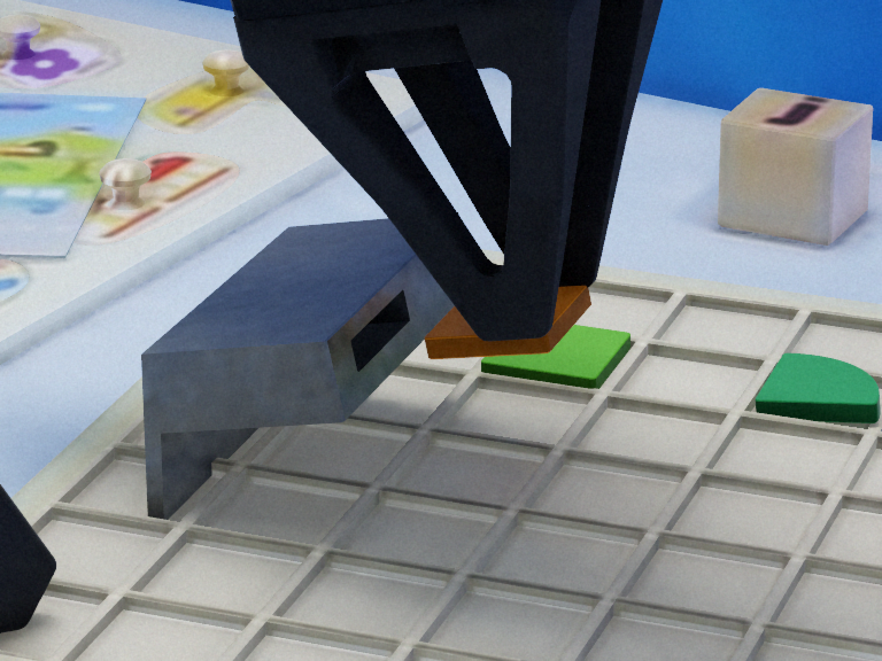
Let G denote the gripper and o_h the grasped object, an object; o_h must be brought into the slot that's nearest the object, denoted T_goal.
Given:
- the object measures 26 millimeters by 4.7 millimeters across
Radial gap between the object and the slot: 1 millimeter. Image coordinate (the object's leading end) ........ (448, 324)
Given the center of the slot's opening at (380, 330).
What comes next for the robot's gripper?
Move the object 14.3 mm to the near side. Then push it straight in.

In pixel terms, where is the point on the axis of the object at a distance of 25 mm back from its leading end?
(565, 317)

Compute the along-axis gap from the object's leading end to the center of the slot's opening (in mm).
8.2 mm

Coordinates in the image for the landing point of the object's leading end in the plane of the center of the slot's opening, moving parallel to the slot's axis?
(410, 327)

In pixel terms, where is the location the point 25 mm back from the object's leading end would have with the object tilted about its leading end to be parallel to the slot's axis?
(565, 316)

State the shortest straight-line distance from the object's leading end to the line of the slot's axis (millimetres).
14.3 mm
